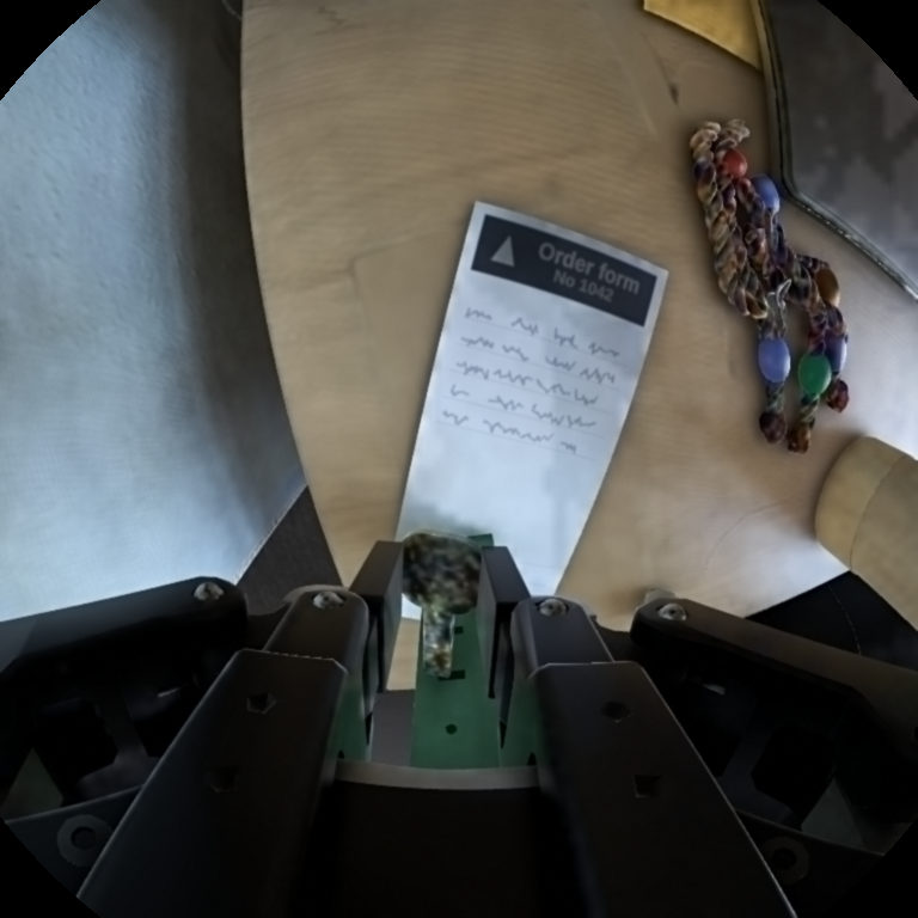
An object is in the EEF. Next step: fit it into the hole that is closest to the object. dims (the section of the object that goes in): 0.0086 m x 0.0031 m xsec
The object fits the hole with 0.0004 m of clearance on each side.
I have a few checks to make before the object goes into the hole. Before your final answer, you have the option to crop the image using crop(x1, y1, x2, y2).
crop(380, 580, 500, 700)
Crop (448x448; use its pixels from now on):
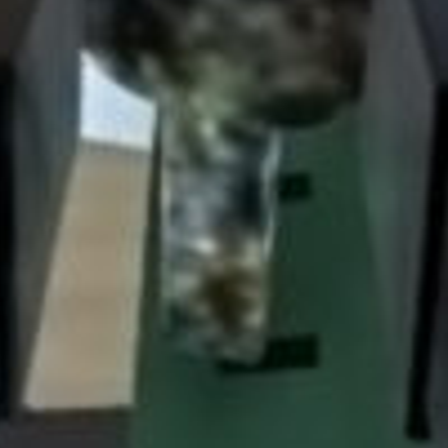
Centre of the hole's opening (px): [265, 355]
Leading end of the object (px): [214, 342]
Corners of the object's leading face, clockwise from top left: [172, 318], [267, 340], [258, 366], [161, 343]
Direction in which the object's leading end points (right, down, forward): [-0.06, 0.93, 0.35]
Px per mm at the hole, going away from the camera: 8.5
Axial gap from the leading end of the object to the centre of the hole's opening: 2.7 mm
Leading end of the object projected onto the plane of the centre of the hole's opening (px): [219, 360]
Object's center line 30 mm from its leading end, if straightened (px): [147, 97]
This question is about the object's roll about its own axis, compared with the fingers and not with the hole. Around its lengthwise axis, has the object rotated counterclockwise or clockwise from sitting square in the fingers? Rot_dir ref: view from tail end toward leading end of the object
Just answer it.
Clockwise
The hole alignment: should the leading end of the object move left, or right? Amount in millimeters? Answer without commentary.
Right, 3.9 mm
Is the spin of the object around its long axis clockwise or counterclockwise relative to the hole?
Clockwise
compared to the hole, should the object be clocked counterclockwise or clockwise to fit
counterclockwise
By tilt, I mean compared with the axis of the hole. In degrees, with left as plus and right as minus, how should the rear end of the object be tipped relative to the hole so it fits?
+11°
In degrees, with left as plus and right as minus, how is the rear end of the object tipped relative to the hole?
-11°
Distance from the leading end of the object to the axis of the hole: 4.0 mm
